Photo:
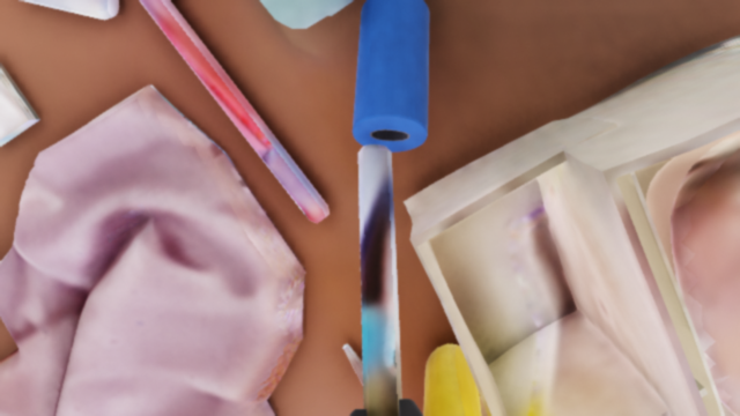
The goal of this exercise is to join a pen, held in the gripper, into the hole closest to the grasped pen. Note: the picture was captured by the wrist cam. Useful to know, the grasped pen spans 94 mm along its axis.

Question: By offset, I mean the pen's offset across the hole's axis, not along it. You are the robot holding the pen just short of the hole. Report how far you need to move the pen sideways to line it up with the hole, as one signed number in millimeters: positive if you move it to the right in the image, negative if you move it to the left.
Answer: +4.0 mm

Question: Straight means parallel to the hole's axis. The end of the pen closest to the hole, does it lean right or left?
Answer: It leans left.

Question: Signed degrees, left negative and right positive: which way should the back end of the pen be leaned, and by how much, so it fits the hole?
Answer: -4°
